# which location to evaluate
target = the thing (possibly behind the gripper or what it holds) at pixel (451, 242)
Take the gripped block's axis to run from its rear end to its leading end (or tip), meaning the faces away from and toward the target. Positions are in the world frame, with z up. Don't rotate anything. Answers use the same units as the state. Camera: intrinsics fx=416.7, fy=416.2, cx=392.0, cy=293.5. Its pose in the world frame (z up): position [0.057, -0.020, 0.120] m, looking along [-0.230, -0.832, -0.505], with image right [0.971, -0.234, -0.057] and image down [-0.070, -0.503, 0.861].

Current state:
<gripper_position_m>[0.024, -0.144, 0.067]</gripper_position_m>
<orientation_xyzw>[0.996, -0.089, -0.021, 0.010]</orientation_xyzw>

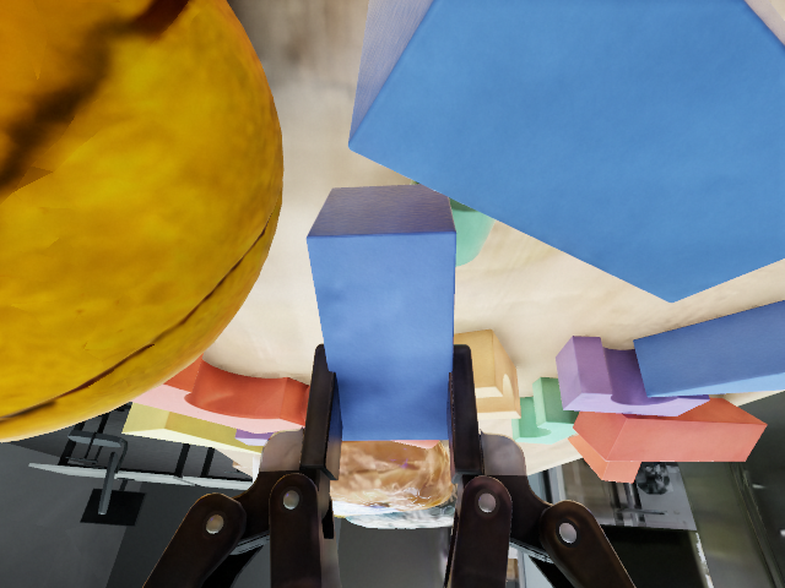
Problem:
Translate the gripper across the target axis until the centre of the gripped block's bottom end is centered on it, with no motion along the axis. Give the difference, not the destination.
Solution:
[0.020, -0.006, 0.000]
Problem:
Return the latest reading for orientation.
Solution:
[0.996, -0.089, -0.021, 0.010]
